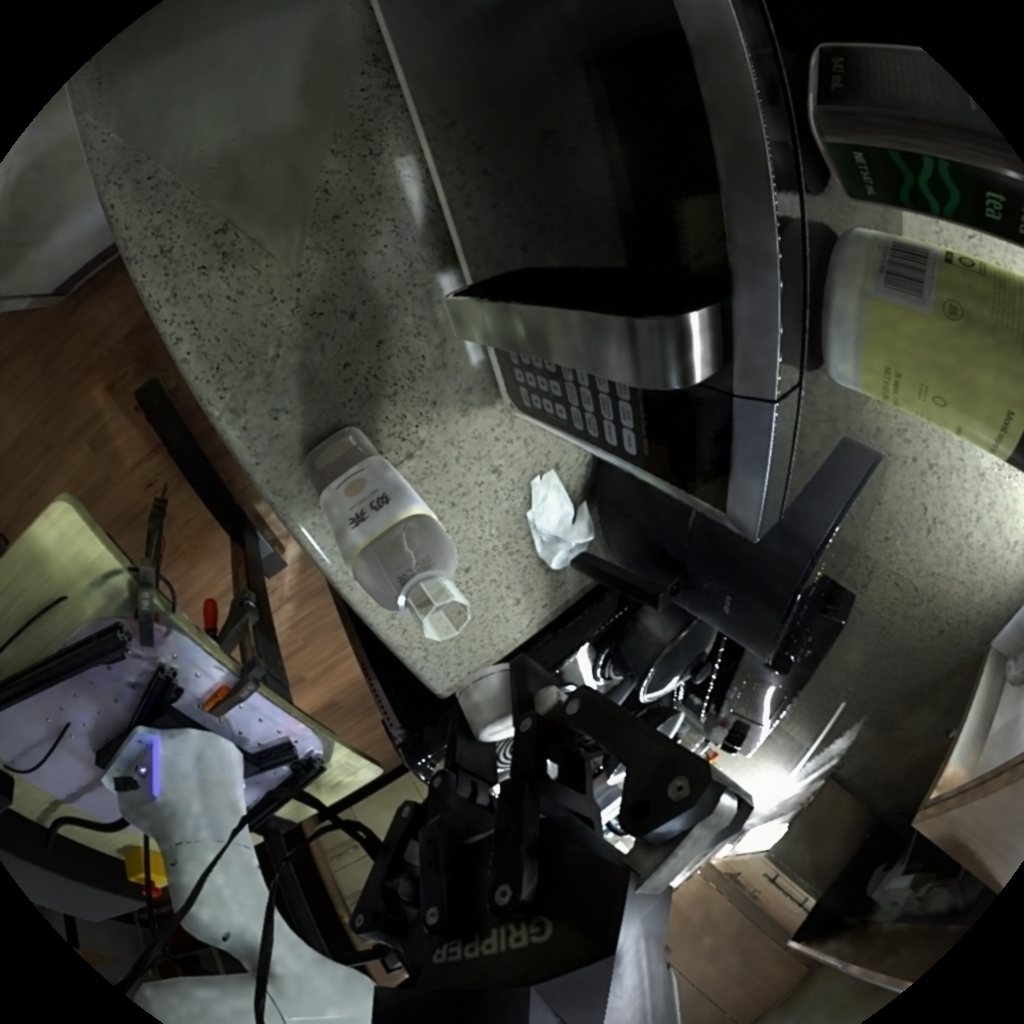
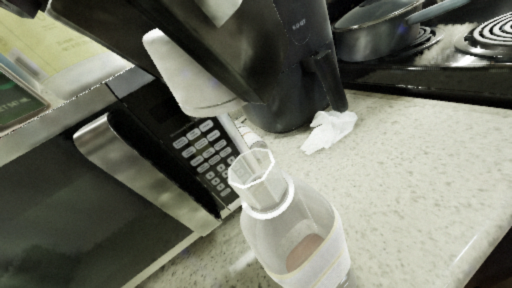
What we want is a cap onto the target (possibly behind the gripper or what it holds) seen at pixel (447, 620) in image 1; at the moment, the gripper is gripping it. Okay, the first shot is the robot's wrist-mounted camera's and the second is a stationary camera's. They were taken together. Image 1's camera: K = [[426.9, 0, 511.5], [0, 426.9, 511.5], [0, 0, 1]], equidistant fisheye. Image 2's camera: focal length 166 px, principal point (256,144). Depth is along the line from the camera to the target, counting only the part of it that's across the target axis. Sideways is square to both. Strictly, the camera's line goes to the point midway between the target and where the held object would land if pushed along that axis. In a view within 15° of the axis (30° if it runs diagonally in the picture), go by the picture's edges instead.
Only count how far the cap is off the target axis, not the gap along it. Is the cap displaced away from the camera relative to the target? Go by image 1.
Yes
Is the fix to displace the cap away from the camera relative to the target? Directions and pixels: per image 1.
No
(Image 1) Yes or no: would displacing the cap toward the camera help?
Yes
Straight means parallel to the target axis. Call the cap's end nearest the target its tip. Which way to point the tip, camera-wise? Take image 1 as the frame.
Away from the camera.
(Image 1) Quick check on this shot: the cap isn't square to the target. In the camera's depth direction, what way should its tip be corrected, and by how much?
Away from the camera, 6°
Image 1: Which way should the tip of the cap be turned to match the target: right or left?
Left
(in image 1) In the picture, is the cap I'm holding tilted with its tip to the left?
No
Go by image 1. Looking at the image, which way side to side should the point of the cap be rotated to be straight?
Left
